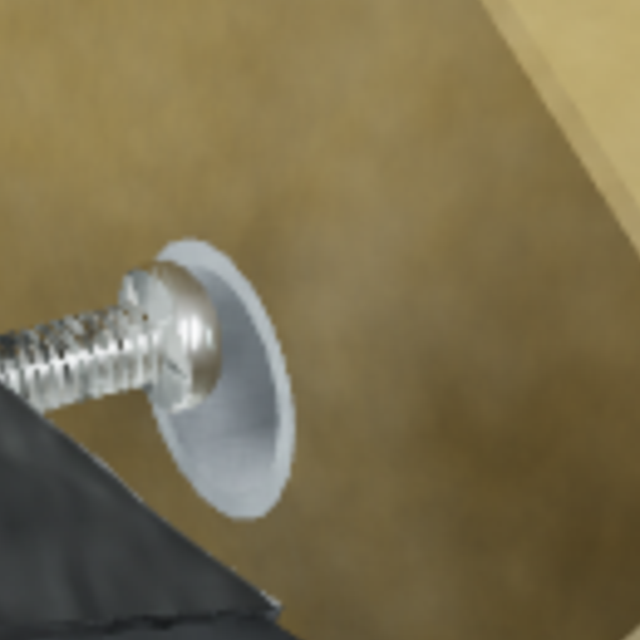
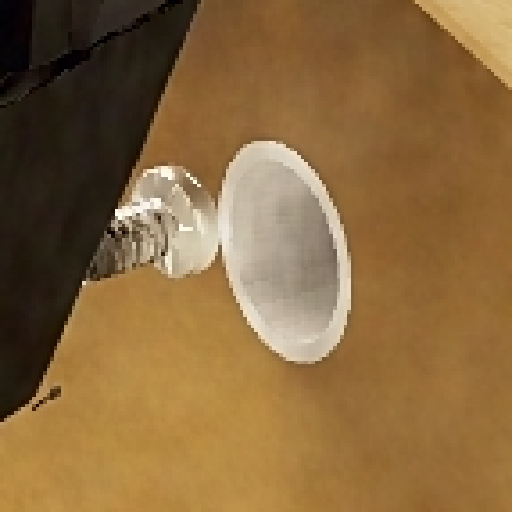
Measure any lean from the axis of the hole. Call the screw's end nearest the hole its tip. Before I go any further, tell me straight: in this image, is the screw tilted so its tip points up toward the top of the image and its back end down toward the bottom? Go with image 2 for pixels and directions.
Yes

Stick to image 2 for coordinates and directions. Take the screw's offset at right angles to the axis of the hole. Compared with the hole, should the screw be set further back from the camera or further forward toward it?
Further forward

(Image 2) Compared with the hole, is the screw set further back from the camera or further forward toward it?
Further back

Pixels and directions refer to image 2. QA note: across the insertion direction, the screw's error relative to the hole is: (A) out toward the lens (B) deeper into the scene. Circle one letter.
B

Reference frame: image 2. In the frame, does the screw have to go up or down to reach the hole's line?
It has to go down in the frame.

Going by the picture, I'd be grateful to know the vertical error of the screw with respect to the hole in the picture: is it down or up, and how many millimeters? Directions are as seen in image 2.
Up, 4 mm
